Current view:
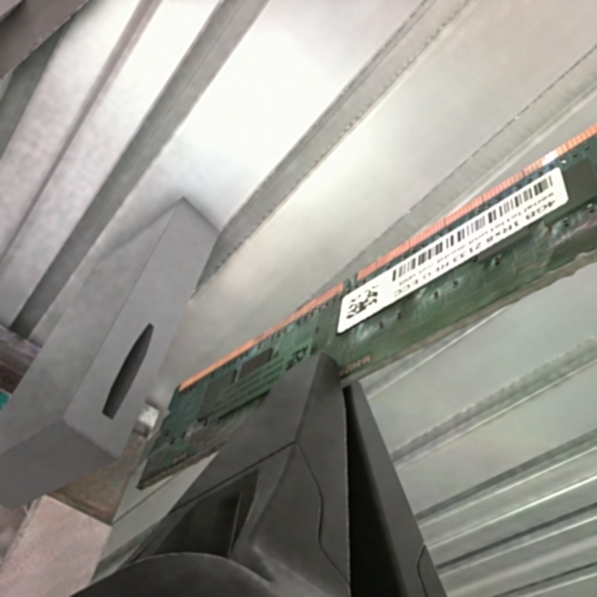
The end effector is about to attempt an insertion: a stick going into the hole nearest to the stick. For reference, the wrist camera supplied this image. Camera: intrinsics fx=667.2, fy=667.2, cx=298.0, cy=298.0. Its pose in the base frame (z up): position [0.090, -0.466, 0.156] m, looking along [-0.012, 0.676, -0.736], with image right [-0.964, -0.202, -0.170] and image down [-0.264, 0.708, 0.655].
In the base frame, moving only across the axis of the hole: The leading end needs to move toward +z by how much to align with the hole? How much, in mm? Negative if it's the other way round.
-14
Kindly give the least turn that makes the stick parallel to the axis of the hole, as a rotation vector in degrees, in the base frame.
[-1, 1, -2]
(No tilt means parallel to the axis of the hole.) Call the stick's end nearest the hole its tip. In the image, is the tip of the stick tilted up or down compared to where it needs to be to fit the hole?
down
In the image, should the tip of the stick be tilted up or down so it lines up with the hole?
up
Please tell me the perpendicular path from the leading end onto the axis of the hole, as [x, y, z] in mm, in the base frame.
[10.5, -7.7, -14.2]
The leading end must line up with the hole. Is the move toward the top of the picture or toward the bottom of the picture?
up
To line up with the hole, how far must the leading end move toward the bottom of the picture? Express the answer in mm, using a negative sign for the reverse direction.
-18
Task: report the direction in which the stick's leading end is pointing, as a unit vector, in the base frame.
[0.56, 0.83, 0.02]
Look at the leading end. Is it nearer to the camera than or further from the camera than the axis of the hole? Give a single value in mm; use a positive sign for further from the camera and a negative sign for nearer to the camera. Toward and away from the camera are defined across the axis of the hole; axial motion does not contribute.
-6
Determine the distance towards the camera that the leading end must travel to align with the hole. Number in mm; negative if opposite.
-6
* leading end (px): (159, 435)
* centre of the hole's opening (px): (130, 367)
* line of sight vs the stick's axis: 42°
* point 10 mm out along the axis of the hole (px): (154, 352)
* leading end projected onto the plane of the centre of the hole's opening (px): (150, 440)
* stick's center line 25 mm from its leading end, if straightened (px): (228, 401)
